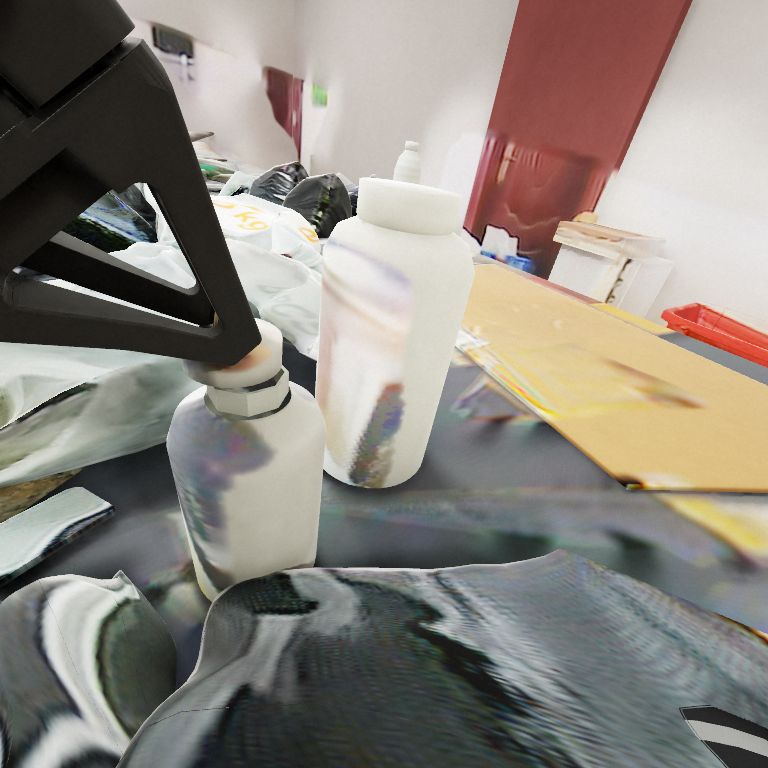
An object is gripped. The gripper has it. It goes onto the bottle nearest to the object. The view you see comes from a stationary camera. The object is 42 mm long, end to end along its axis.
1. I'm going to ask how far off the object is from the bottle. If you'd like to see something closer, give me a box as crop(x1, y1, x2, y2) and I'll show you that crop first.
crop(170, 300, 360, 490)
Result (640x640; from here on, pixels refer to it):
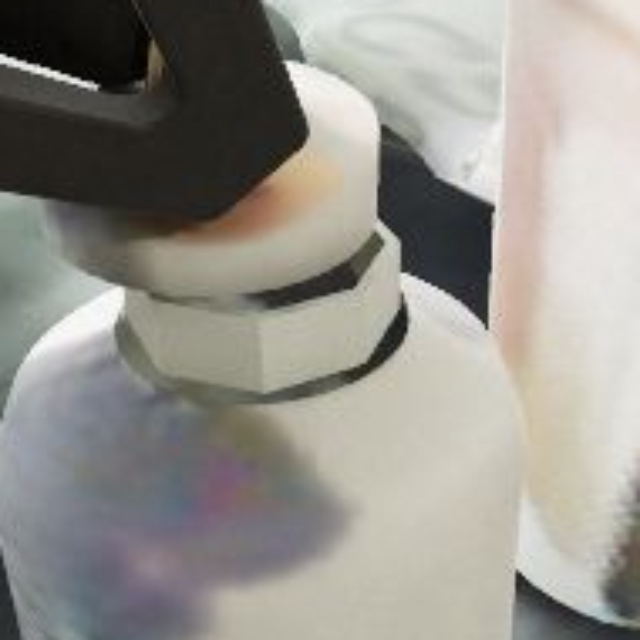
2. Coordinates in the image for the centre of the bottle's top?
(262, 243)
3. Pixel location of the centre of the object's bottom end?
(216, 214)
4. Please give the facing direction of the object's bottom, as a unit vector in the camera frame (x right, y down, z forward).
[-0.17, 0.83, 0.54]
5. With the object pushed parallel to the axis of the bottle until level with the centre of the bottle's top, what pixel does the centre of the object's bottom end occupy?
(217, 227)
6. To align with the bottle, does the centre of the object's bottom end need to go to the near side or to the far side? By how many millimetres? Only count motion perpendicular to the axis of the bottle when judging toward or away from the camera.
Near side, 4 mm
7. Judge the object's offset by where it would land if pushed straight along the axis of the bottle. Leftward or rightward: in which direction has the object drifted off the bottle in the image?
Leftward
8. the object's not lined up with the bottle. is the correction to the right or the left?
to the right
